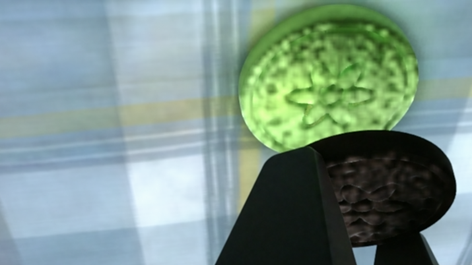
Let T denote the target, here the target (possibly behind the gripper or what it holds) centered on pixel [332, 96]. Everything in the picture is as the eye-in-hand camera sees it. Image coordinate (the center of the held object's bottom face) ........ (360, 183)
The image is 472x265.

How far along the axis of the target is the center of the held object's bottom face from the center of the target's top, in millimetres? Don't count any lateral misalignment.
26 mm
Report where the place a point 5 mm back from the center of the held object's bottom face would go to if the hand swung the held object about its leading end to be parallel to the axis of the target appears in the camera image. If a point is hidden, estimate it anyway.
(366, 200)
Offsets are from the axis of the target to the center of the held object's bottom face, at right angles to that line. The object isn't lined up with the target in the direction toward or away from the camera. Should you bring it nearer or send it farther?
Nearer
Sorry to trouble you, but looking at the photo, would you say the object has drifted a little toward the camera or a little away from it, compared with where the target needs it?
away
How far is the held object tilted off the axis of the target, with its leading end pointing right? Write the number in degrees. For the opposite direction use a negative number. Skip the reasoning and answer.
7.2
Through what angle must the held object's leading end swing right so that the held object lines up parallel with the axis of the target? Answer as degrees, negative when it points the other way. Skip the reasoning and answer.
-7.2
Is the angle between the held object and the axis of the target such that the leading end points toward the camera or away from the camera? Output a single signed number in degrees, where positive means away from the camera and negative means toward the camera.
-10.7
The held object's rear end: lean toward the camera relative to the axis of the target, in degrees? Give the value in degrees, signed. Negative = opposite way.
-10.7
